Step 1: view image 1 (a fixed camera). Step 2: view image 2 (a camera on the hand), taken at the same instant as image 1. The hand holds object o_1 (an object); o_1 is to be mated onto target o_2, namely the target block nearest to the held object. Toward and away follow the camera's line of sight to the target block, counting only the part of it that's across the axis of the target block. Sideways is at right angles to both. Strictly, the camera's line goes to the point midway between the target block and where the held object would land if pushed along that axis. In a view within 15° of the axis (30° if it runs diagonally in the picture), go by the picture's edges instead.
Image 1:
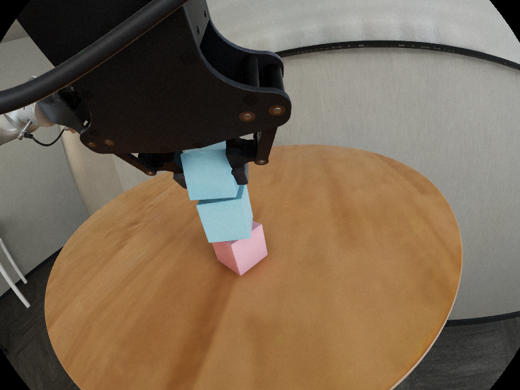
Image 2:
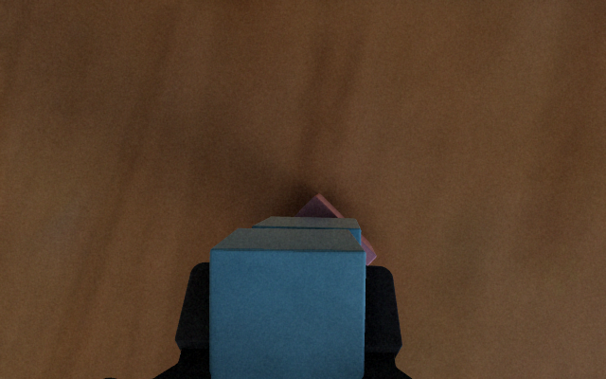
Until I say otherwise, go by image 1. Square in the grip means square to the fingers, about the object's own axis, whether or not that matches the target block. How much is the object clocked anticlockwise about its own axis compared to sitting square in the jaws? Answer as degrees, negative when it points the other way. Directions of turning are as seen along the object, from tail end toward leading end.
0.6
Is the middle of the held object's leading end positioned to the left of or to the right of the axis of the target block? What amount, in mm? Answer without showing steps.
3.0 mm left
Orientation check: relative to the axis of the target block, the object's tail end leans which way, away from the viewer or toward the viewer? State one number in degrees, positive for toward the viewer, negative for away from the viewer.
2.2
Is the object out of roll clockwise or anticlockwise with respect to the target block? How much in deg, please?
0.0°
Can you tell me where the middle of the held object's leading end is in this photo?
[217, 189]
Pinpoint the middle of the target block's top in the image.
[222, 192]
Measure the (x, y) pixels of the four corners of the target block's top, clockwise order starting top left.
[207, 187], [245, 181], [241, 198], [195, 205]
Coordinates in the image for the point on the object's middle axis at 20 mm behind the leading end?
[212, 161]
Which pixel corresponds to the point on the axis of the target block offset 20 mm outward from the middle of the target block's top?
[215, 164]
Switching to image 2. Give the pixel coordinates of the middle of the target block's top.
[304, 281]
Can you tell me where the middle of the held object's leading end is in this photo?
[292, 284]
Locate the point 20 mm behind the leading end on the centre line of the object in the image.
[289, 309]
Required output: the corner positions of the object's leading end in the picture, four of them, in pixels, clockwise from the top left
[236, 227], [349, 229], [347, 340], [236, 338]
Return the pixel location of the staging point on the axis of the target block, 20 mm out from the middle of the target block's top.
[297, 304]
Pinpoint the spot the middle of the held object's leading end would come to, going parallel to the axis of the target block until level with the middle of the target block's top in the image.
[293, 281]
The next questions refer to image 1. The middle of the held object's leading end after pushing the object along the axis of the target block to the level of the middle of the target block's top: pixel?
[218, 192]
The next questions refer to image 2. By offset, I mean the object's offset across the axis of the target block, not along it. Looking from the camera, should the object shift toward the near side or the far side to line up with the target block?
Near side
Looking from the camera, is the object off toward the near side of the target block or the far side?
Far side
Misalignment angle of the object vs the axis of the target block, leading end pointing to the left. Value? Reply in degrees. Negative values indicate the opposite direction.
4.5
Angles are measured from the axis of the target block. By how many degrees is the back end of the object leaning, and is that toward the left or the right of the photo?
4.5°, toward the right.
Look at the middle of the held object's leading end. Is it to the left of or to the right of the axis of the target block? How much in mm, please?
2.8 mm left
